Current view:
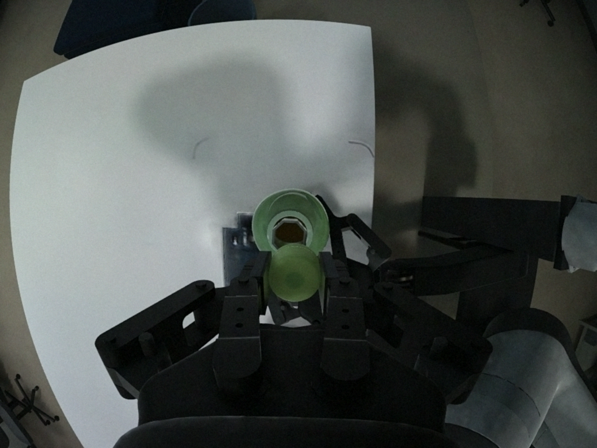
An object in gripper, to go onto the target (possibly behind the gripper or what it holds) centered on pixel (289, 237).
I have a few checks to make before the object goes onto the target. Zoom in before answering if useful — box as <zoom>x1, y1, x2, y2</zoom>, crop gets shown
<zoom>220, 200, 350, 330</zoom>
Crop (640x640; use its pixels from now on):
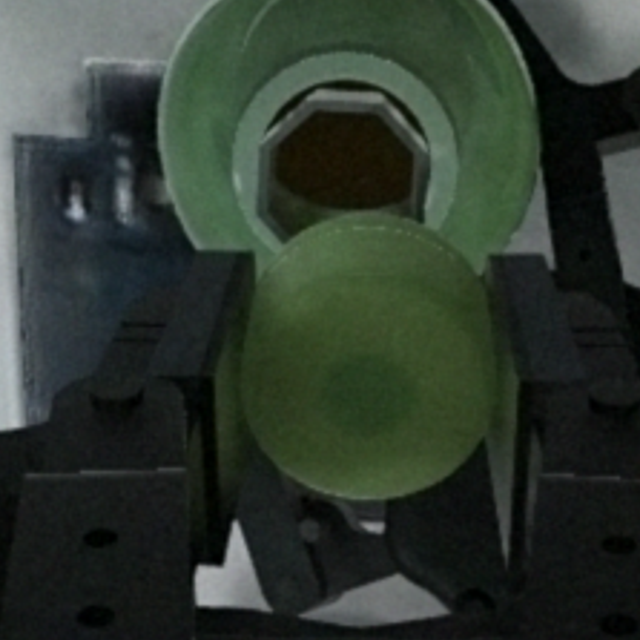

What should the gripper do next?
Tilt the object's tail end 10° toward the top of the picture, pivoting on its leading end. Shift the object 4 mm to the left and 15 mm toward the top of the picture. Then push it straight on.
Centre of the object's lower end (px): (369, 325)
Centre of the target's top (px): (342, 185)
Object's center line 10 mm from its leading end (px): (368, 362)
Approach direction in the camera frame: [-0.02, -0.10, 0.99]

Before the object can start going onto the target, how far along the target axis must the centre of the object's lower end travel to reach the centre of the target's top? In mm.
Can't tell exactly from nearly end-on: about 3 to 21 mm. A side view would settle it.
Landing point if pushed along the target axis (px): (369, 296)
